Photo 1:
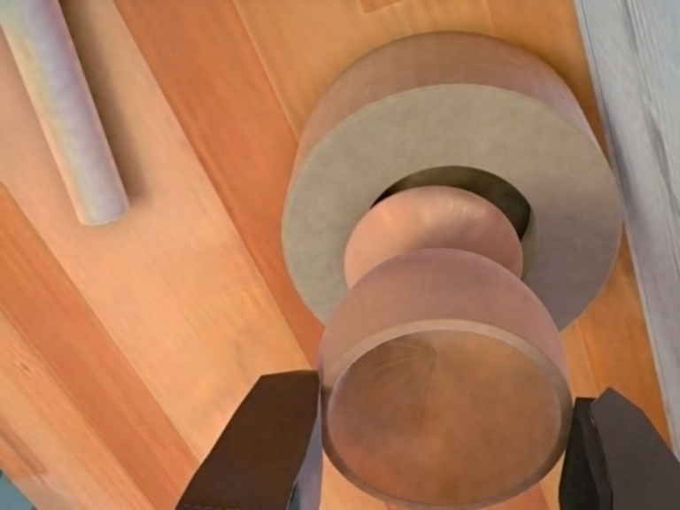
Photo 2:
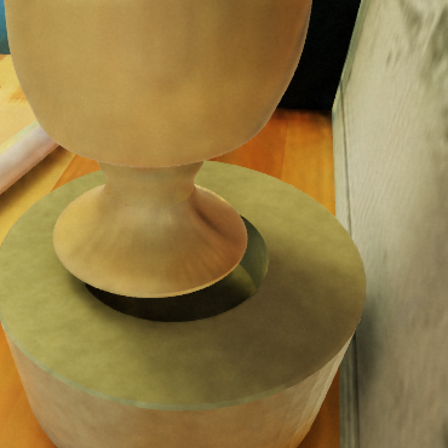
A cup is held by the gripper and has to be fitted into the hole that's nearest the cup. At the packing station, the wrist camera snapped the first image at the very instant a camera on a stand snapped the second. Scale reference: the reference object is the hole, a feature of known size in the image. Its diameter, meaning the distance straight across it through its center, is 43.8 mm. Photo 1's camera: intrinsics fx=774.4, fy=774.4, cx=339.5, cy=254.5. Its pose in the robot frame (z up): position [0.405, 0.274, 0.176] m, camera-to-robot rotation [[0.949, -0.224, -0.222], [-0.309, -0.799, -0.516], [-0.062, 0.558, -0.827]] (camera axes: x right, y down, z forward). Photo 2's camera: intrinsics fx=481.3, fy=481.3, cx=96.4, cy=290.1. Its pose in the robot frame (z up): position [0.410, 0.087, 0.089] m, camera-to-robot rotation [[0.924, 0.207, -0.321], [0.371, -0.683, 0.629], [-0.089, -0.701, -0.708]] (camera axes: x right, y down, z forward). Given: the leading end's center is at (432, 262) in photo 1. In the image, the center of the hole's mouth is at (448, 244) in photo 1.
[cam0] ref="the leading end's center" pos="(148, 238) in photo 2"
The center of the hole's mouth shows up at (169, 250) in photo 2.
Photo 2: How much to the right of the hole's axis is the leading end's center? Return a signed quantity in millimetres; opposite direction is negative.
-4.9
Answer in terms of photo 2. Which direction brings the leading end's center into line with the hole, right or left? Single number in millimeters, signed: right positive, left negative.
+4.9
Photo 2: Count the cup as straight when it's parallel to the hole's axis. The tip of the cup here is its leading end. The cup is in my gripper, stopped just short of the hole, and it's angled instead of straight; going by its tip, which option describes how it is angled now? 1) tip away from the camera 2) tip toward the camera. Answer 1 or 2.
2
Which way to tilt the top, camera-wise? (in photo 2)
Toward the camera.
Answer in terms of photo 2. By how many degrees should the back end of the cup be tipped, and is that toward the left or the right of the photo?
2°, toward the left.
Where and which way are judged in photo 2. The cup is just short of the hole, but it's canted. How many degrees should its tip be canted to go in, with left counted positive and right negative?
-2°
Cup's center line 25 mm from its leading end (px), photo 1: (435, 320)
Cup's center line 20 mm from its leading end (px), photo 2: (150, 157)
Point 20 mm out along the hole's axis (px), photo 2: (171, 175)
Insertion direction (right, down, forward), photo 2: [0.09, 0.70, 0.71]
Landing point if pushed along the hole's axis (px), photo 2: (148, 250)
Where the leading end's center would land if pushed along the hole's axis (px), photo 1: (431, 253)
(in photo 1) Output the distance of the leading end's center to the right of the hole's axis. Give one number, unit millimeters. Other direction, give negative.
-4.3
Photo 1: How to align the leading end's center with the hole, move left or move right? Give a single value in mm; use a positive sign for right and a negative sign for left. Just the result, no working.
+4.3
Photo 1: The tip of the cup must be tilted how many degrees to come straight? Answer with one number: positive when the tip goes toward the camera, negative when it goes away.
+4°
